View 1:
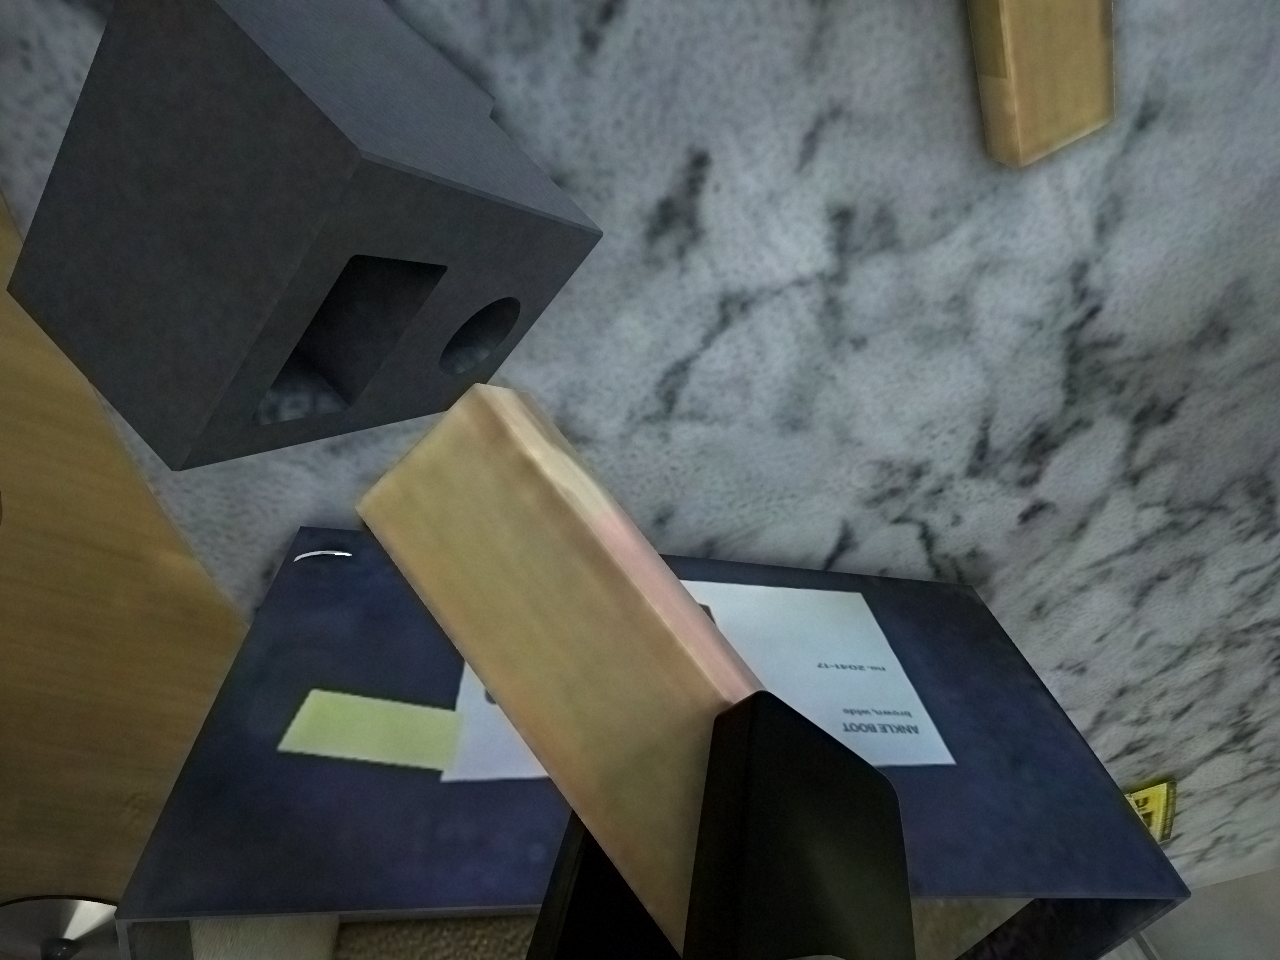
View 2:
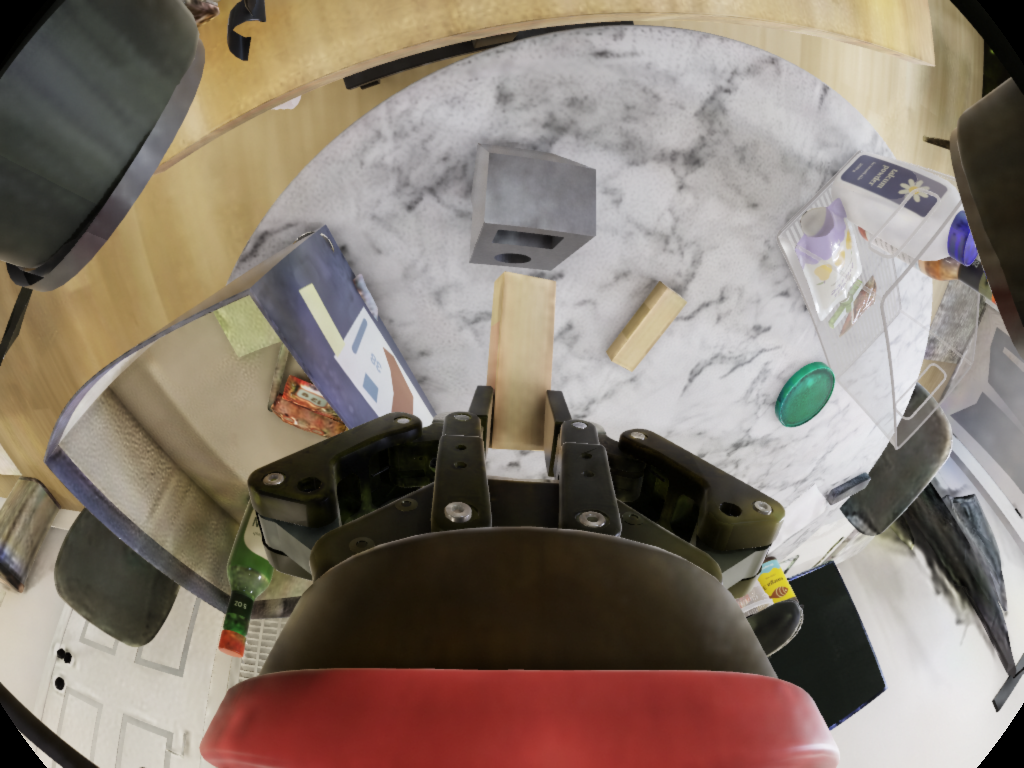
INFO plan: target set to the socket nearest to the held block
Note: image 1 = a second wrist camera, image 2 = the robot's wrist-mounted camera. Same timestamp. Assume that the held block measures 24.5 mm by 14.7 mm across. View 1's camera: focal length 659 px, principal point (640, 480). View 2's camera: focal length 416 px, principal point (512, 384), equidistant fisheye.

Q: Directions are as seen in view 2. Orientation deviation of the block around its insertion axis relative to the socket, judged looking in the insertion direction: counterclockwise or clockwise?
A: clockwise
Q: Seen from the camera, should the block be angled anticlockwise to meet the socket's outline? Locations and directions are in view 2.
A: Yes
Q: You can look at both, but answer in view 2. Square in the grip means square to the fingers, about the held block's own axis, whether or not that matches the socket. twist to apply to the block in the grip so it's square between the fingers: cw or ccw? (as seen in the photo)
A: ccw
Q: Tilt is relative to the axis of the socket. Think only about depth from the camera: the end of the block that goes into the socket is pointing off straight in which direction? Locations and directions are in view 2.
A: Away from the camera
